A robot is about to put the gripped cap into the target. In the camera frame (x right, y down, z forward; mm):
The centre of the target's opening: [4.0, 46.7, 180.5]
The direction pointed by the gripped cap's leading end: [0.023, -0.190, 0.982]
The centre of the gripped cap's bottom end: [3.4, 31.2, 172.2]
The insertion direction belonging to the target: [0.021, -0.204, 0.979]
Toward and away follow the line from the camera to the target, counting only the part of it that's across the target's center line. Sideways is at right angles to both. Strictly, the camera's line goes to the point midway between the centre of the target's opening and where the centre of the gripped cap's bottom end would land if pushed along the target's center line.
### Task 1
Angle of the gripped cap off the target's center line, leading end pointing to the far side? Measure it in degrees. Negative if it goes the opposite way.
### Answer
1
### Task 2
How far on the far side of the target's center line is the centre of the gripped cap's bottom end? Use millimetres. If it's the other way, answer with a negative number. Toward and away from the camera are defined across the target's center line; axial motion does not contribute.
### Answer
-16.8
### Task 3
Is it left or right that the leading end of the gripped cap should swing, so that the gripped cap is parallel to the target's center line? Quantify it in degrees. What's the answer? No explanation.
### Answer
0 degrees
